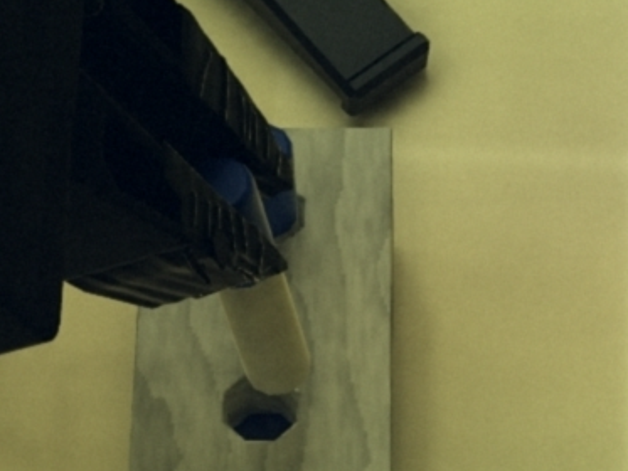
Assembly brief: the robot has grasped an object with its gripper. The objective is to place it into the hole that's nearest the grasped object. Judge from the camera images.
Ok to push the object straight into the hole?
Not yet. Swing the object's top 7.2 degrees right and 2.2 degrees toward the camera, pivoting on its lower end. Move the object 2.9 mm left. Then push it straight in.
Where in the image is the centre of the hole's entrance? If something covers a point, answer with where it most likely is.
(261, 406)
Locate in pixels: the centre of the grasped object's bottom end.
(278, 367)
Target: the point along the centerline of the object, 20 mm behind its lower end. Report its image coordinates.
(252, 288)
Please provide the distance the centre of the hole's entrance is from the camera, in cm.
37.7 cm
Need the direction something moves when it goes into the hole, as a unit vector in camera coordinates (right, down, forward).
[0.04, 0.48, 0.88]
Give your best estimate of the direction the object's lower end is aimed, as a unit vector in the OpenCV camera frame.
[0.17, 0.50, 0.85]
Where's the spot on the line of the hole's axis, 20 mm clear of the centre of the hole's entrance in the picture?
(253, 334)
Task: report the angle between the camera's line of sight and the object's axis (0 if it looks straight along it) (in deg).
32.6
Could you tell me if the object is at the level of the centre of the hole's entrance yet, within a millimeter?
no
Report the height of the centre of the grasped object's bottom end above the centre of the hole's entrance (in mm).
10.6
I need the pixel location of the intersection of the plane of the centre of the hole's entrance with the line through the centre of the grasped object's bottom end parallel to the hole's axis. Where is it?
(281, 405)
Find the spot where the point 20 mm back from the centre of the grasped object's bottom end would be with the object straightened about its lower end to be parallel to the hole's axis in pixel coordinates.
(272, 291)
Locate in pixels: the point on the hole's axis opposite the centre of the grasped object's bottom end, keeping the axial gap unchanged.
(257, 369)
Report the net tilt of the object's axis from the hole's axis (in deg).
7.5
